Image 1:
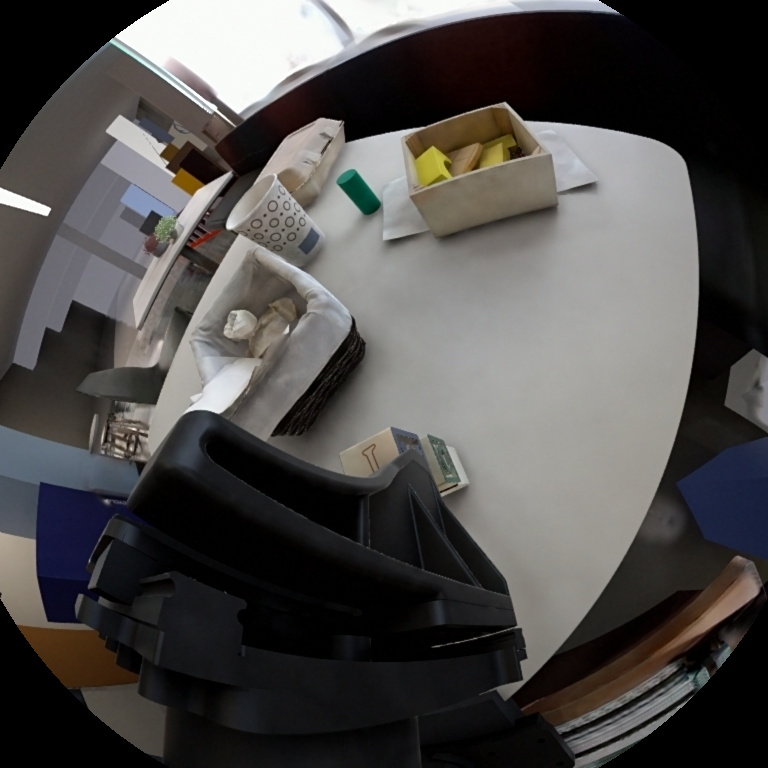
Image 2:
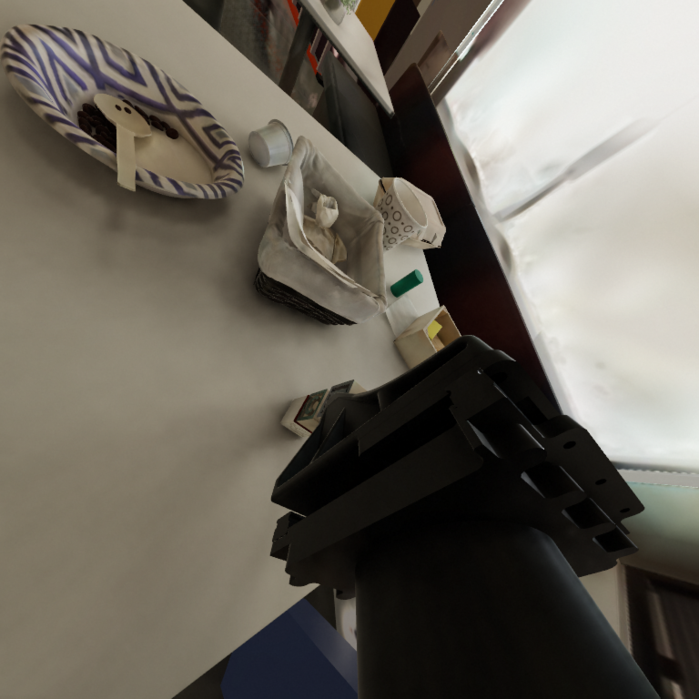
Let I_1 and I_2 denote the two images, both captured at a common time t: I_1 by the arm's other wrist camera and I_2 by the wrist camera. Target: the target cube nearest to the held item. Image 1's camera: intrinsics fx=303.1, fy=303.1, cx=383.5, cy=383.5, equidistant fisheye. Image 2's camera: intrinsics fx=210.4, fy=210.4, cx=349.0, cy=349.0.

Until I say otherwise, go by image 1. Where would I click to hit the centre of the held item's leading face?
(402,471)
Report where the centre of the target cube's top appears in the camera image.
(413,468)
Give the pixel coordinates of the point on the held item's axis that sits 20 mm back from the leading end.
(382,471)
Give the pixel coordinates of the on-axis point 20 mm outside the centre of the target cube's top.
(396,467)
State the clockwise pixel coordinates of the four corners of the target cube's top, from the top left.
(382,455), (427,433), (447,482), (398,503)
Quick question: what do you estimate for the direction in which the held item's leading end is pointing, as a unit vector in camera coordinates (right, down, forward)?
[0.52, 0.26, 0.81]
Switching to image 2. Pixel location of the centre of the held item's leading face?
(337,411)
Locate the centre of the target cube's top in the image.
(333,412)
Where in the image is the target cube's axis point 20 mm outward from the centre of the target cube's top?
(347,409)
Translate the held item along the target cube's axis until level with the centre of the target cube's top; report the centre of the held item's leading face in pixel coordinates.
(330,412)
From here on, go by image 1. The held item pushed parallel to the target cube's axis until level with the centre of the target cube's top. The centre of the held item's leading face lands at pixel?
(410,472)
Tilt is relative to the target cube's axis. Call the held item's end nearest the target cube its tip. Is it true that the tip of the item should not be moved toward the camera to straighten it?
Yes
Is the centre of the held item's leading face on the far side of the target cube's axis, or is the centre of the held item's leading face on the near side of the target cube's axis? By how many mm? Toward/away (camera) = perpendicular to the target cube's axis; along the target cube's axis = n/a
1 mm to the far side
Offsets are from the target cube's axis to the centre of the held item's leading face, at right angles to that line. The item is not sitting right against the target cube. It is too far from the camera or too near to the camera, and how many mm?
Too far from the camera, by 1 mm.
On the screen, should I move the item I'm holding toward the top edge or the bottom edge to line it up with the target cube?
top
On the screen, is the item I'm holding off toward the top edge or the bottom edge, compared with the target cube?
bottom
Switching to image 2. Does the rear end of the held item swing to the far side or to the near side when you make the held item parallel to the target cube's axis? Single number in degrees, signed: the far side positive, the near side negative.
1
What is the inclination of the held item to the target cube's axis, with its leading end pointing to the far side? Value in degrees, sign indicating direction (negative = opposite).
1
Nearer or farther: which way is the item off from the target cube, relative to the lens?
Nearer
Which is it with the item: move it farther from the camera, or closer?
Move it farther from the camera, 2 mm.
